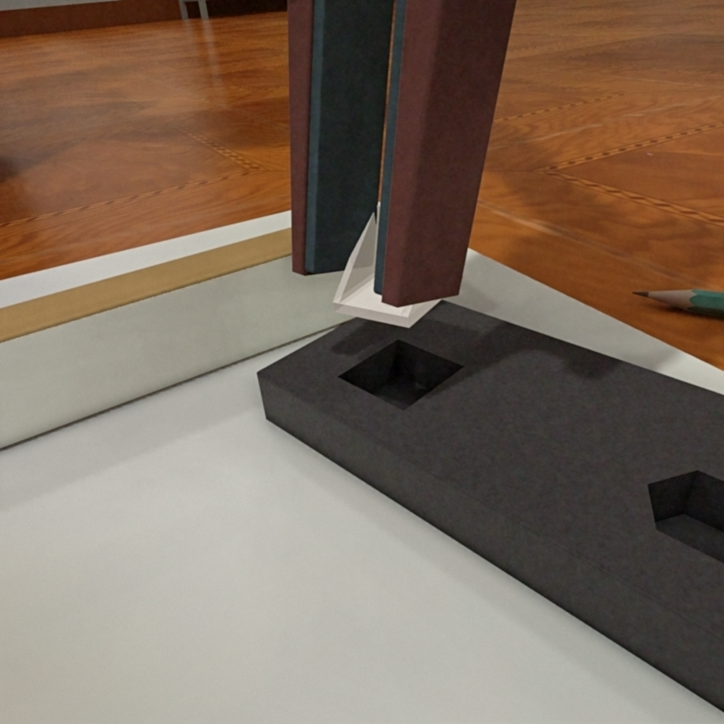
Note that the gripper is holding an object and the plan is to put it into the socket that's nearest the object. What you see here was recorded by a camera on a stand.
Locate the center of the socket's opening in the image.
(400, 371)
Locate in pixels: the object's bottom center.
(396, 298)
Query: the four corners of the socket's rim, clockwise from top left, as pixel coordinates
(337, 376), (398, 339), (464, 366), (403, 410)
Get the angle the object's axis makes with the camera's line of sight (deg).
64°
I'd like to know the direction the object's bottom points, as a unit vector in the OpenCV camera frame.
[0.14, 0.84, 0.52]
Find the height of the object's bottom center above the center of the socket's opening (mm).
16.6 mm
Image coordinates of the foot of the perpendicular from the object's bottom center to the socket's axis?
(397, 312)
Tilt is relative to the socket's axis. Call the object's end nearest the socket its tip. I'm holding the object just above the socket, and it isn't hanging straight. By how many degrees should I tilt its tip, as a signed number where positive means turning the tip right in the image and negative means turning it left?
-4°
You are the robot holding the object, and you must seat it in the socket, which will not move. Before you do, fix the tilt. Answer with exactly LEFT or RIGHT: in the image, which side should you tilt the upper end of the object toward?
RIGHT
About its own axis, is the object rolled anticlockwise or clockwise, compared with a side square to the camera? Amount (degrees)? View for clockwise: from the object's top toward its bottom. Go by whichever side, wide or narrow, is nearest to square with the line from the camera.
Clockwise, 36°
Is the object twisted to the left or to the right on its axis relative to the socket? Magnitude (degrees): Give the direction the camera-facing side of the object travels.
Right, 9°
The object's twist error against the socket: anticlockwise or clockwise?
The twist error is anticlockwise.
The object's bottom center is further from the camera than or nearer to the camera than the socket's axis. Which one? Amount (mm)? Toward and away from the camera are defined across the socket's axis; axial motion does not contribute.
Further, 6.8 mm
